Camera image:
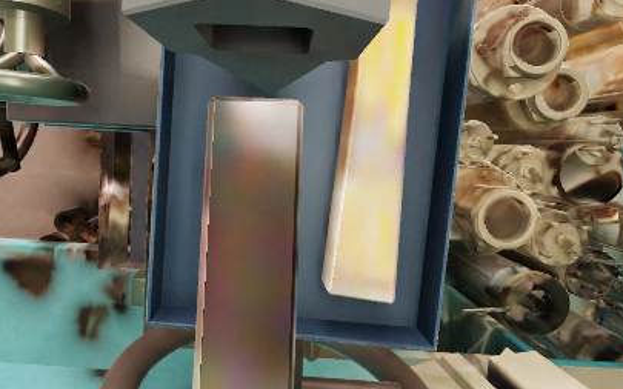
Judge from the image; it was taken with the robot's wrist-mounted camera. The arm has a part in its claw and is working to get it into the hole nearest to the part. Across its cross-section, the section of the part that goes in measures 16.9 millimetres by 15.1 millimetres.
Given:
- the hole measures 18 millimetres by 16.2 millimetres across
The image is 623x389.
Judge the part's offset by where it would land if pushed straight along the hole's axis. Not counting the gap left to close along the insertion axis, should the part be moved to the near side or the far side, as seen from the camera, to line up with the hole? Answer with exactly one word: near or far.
near
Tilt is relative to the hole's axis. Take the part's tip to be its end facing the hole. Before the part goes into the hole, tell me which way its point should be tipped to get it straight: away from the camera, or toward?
Toward
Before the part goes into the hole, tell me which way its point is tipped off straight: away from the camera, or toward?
Away
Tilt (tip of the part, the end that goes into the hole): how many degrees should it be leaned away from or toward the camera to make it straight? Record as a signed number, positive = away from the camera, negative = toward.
-8°
